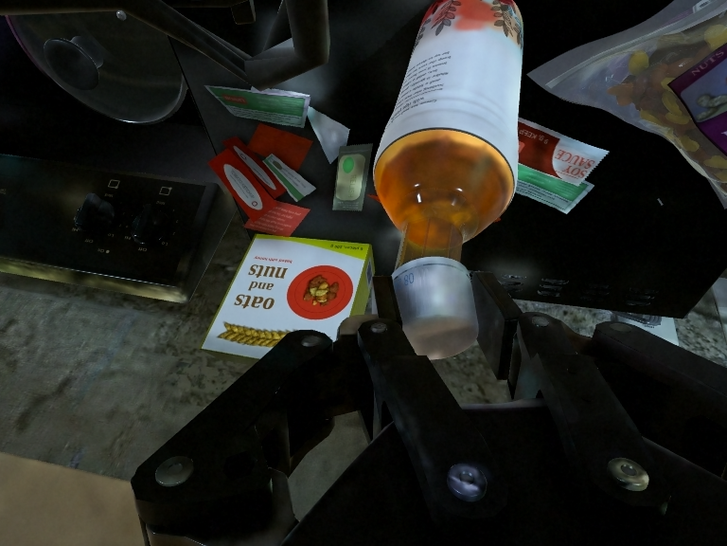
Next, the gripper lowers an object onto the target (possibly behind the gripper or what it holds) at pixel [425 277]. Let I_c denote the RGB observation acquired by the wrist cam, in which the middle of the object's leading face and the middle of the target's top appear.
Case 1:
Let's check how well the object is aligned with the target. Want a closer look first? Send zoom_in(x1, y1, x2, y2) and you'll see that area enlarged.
zoom_in(320, 170, 510, 360)
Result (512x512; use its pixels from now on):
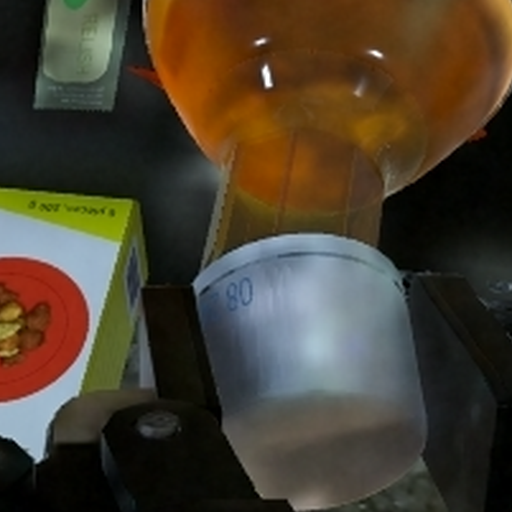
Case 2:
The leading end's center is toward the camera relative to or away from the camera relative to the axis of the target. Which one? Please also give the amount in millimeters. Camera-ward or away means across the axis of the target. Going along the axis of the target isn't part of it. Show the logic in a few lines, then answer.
Leading end at (292, 306), target at (282, 288)
Gap along the axis ≈ 7.9 mm
Pushed straight on, it lands at (298, 262)
Its miss has a component of 27.6 px toward the camera
Scale that way ≈ 4.28 px/mm
Offset = 27.6 / 4.28 = 6.4 mm
Answer: toward, 6.4 mm
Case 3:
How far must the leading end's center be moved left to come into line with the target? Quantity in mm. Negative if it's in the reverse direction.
+1.7
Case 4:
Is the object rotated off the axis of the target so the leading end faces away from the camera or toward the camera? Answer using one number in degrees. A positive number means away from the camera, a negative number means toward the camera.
+2
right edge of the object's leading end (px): (403, 304)
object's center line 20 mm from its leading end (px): (308, 427)
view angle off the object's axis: 52°
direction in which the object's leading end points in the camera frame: [-0.02, -0.77, 0.64]
